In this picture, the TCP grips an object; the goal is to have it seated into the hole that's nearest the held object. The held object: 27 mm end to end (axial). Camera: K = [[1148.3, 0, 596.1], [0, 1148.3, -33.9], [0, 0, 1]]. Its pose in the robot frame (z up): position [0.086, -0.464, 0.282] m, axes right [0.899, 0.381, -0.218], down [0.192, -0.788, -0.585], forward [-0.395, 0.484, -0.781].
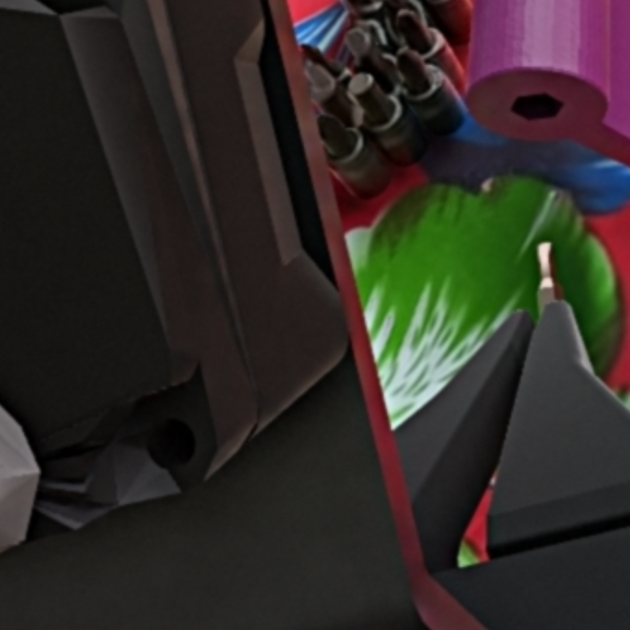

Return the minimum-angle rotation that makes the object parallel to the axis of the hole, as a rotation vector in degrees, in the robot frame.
[3, 1, -9]
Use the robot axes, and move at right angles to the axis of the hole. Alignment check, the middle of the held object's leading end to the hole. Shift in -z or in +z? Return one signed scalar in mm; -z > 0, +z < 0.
-3.6
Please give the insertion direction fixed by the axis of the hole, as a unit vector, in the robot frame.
[-0.39, 0.92, 0.00]
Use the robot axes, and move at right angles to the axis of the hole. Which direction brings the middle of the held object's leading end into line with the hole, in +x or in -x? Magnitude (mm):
-x, 1.2 mm
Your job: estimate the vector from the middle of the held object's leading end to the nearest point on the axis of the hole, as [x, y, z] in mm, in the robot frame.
[-1.2, -0.5, 3.6]
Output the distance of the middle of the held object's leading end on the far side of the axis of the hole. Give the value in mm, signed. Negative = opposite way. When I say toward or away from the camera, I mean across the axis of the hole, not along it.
3.1
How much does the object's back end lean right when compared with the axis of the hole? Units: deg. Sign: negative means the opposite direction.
8
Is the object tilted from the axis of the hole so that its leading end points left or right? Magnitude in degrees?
Left, 8°
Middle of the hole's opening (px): x=536, y=107
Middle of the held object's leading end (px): x=544, y=244
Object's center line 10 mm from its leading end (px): x=550, y=297
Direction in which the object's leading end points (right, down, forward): [-0.14, -0.74, 0.66]
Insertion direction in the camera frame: [0.01, -0.80, 0.60]
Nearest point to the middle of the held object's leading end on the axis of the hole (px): x=531, y=236
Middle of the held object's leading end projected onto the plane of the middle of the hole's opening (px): x=548, y=115
